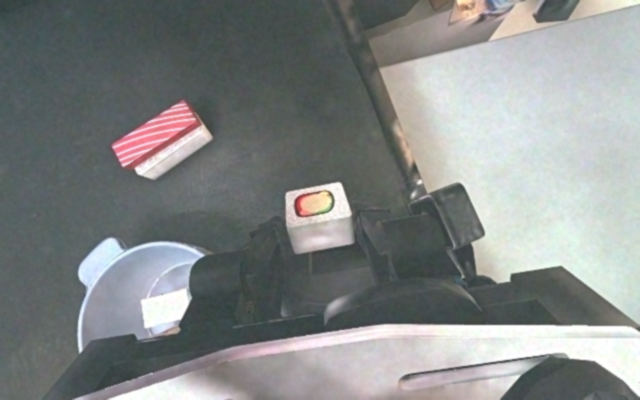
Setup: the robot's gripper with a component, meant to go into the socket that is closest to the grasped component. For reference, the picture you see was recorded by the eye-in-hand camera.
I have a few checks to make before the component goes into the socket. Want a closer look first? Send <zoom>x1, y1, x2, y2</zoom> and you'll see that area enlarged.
<zoom>240, 170, 400, 330</zoom>
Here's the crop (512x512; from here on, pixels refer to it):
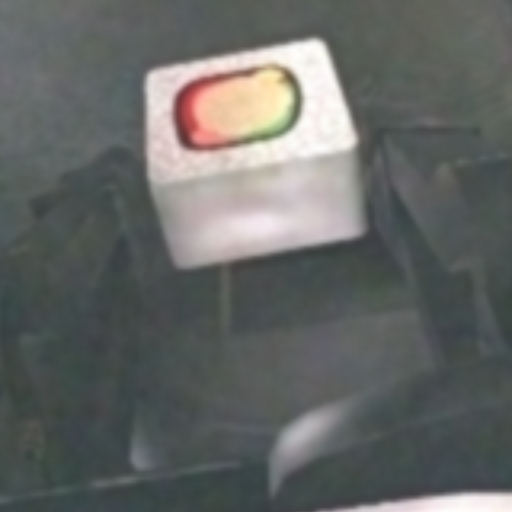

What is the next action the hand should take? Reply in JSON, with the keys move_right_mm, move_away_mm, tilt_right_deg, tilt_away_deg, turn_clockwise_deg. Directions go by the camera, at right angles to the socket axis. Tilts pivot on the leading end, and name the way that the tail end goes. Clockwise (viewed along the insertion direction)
{"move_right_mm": 9.7, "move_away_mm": -5.3, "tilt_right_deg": 0, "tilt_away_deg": 14, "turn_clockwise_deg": 2}

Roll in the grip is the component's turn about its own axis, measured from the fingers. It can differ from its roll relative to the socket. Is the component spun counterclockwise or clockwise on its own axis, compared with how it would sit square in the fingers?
Counterclockwise

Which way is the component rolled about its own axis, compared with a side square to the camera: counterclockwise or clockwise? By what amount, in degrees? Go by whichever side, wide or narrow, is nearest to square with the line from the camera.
Clockwise, 2 degrees
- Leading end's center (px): (261, 189)
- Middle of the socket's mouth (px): (322, 260)
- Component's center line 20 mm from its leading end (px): (244, 111)
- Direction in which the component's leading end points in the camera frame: [0.16, 0.81, 0.57]
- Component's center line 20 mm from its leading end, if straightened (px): (243, 98)
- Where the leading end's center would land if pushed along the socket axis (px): (273, 255)
